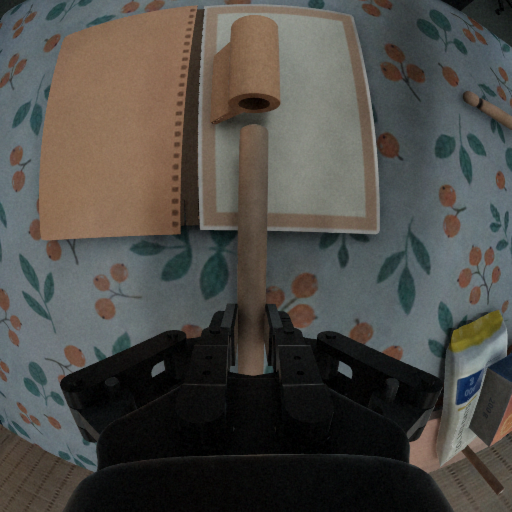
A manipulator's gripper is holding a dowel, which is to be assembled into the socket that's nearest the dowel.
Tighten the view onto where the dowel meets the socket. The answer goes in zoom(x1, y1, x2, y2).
zoom(160, 60, 340, 240)
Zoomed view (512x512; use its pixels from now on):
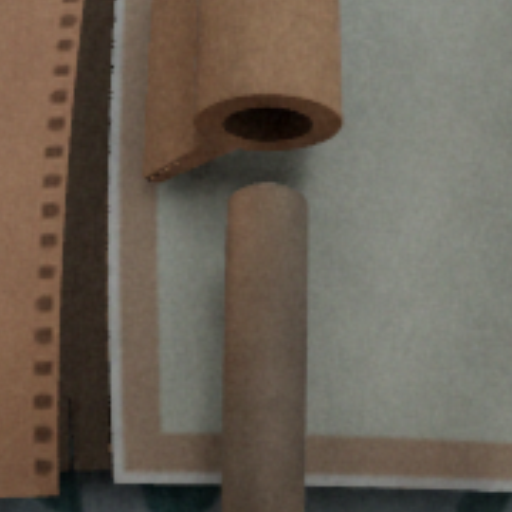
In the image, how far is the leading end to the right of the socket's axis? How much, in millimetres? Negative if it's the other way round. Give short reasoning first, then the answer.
Leading end at (268,187), socket at (267,125)
Gap along the axis ≈ 15.4 mm
Pushed straight in, it lands at (268,121)
Its miss has a component of 0.8 px to the right
Scale that way ≈ 4.81 px/mm
Offset = 0.8 / 4.81 = 0.2 mm
Answer: 0.2
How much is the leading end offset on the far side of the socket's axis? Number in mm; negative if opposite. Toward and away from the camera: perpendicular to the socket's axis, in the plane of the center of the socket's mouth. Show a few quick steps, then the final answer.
Leading end at (268,187), socket at (267,125)
Gap along the axis ≈ 15.4 mm
Pushed straight in, it lands at (268,121)
Its miss has a component of 3.8 px nearer to the camera
Scale that way ≈ 1.85 px/mm
Offset = 3.8 / 1.85 = 2.1 mm
Answer: -2.1
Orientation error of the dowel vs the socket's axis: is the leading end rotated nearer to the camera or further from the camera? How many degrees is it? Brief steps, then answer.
If it were straight, the dowel would be seen about 71° from end-on
It's seen about 69° from end-on
Its back end leans 71 - 69 = 2° nearer to the camera, so its leading end points further from the camera
Answer: further, 2 degrees
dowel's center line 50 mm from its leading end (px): (263,428)
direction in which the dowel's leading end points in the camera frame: [0.02, -0.99, -0.14]
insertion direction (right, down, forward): [0.00, -0.99, -0.17]
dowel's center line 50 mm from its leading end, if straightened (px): (267,428)
